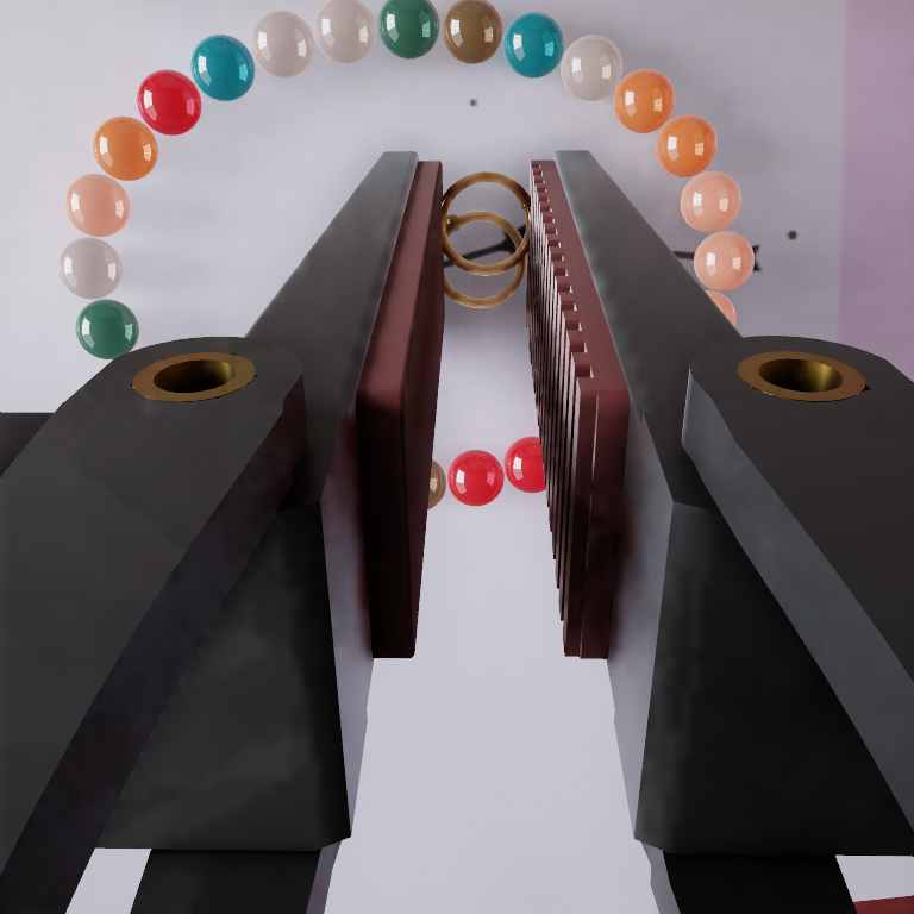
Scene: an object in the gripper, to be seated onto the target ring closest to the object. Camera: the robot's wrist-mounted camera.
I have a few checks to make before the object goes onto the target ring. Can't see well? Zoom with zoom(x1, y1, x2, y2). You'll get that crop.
zoom(290, 70, 620, 400)
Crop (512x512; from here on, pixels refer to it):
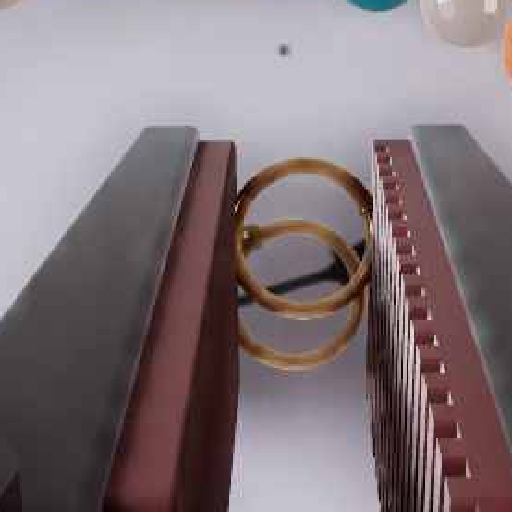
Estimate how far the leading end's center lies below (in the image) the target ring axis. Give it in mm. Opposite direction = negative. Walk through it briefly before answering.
Leading end at (307, 237), target ring at (292, 290)
Gap along the axis ≈ 4.2 mm
Pushed straight on, it lands at (302, 239)
Its miss has a component of 50.9 px up in the image
Scale that way ≈ 12.14 px/mm
Offset = 50.9 / 12.14 = 4.2 mm
=> -4.2
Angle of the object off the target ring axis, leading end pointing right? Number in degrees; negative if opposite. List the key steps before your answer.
Leading end at (307, 237)
10 mm back along its center line: (309, 237)
If it were straight, that would be at (321, 230)
The difference has a component of 12.0 px left
At about 13.3 px/mm, that's 12.0 / 13.3 = 0.9 mm
Its rear end leans asin(0.9 / 10) = 5° that way, so its leading end points right
=> 5
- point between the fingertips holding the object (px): (302, 276)
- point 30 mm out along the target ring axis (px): (334, 283)
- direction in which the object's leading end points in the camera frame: [0.02, -0.24, 0.97]
